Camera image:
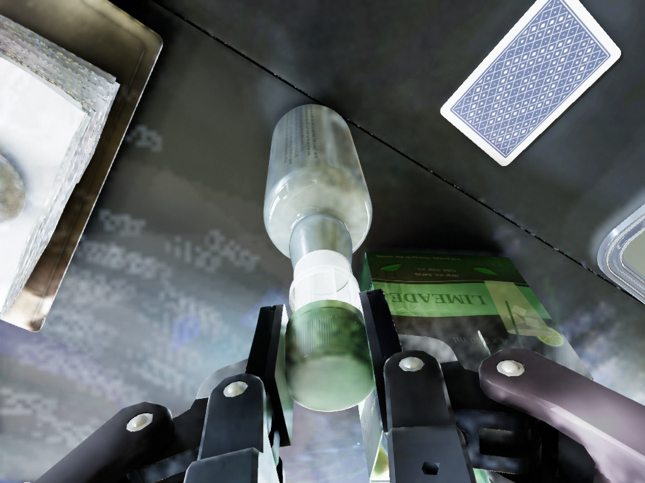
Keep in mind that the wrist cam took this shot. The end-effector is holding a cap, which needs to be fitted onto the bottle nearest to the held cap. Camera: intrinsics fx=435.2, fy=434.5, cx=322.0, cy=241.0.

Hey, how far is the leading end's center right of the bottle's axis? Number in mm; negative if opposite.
-0.2
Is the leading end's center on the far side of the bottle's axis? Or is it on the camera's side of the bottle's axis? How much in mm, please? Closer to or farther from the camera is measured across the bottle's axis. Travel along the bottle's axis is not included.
1.8 mm to the camera's side
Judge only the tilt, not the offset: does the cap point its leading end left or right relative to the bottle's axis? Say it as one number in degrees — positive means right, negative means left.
0
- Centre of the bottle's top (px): (327, 322)
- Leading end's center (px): (327, 330)
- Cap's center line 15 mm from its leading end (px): (329, 369)
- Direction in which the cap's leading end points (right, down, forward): [-0.04, -0.54, 0.84]
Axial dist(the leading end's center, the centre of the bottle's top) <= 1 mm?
No
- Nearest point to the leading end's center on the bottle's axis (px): (328, 334)
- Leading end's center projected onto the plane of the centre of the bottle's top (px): (326, 318)
